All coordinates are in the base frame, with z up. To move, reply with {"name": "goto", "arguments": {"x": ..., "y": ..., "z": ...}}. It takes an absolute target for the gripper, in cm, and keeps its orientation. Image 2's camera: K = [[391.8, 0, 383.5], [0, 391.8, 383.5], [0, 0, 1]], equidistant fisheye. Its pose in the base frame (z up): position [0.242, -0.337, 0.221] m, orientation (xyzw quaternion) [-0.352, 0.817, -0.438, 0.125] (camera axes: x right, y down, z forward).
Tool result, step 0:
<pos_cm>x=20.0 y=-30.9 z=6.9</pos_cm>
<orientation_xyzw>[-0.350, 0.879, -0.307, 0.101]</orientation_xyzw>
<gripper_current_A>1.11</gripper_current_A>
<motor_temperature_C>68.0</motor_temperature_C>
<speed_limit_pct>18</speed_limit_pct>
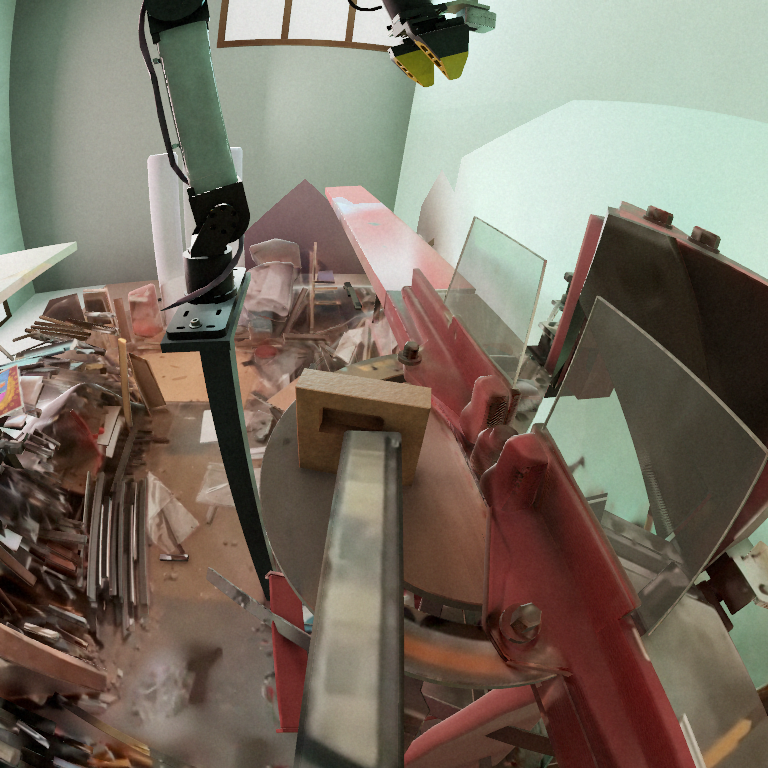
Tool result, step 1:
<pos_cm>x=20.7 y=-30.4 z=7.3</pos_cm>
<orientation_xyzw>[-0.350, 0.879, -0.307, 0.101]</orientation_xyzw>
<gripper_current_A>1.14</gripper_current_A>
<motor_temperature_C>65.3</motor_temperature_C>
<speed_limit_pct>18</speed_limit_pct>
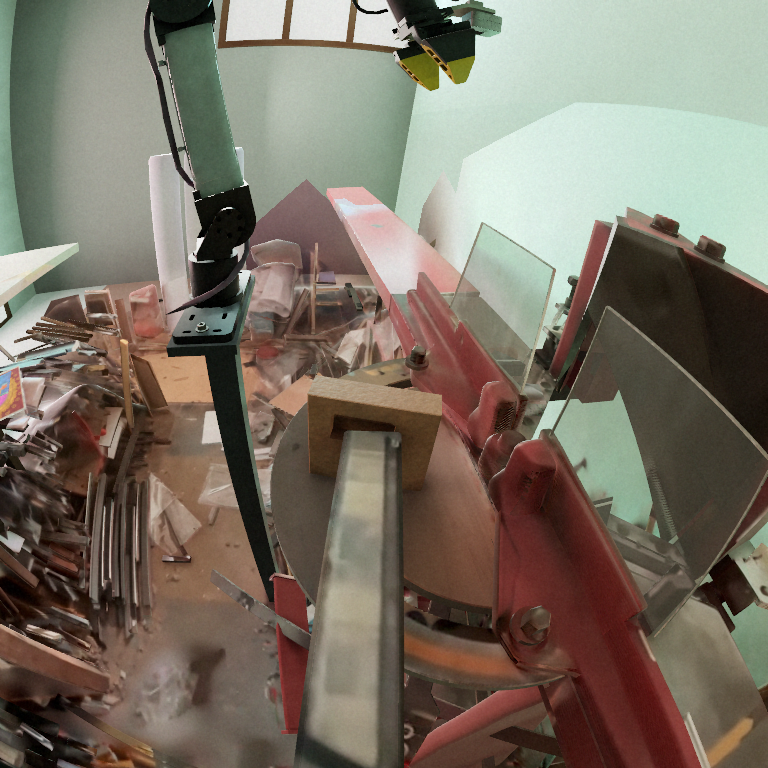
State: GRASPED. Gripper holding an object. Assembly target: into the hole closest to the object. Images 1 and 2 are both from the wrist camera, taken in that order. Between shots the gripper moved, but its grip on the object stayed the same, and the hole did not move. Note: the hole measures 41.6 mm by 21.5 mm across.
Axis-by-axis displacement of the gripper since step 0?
x=0.7 y=0.5 z=0.4

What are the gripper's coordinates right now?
x=20.7 y=-30.4 z=7.3

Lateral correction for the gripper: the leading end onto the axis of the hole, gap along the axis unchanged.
{"name": "goto", "arguments": {"x": 21.3, "y": -30.0, "z": 7.5}}

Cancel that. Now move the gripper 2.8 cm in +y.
{"name": "goto", "arguments": {"x": 20.7, "y": -27.6, "z": 7.3}}

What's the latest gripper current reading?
1.14 A
